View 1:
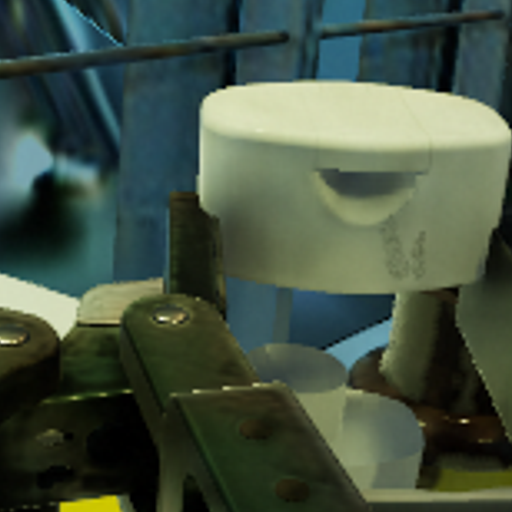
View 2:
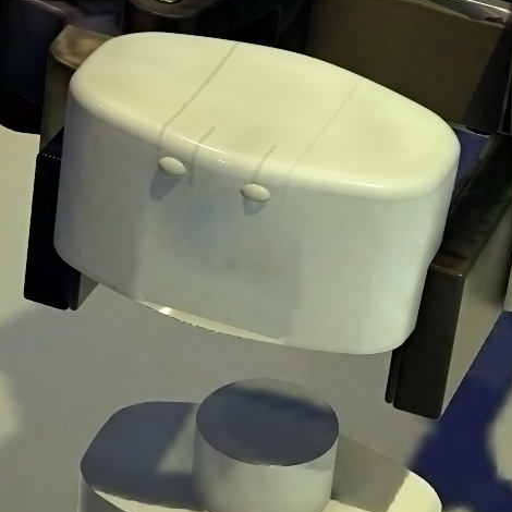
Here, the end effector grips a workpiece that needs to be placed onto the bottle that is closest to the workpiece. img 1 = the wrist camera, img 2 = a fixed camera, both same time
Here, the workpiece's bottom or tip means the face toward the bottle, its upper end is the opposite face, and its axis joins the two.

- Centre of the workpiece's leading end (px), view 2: (241,269)
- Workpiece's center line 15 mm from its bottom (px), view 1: (353,161)
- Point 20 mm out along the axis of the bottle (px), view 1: (306,253)
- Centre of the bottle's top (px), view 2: (267,421)
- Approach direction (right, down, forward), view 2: [-0.09, 0.78, 0.62]
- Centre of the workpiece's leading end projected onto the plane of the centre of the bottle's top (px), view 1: (329,371)
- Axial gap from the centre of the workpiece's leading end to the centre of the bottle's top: 21.1 mm
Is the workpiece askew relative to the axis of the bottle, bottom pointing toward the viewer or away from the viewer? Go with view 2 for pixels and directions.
Toward
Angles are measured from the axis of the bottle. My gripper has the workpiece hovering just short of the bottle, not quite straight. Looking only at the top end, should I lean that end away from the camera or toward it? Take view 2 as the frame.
Toward the camera.
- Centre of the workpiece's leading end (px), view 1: (343,250)
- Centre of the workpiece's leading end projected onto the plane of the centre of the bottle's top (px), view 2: (228,404)
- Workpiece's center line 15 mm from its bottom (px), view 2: (257,163)
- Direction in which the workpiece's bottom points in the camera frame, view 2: [-0.14, 0.82, 0.55]
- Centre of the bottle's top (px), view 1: (294,367)
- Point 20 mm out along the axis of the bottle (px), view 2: (281,294)
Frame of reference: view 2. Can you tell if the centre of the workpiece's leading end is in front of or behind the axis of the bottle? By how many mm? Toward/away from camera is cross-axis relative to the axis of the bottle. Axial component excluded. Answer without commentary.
2.6 mm behind
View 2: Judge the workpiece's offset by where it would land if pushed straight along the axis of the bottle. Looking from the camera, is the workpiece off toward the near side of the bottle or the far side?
Far side
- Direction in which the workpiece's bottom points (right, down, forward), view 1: [-0.02, 0.93, 0.36]
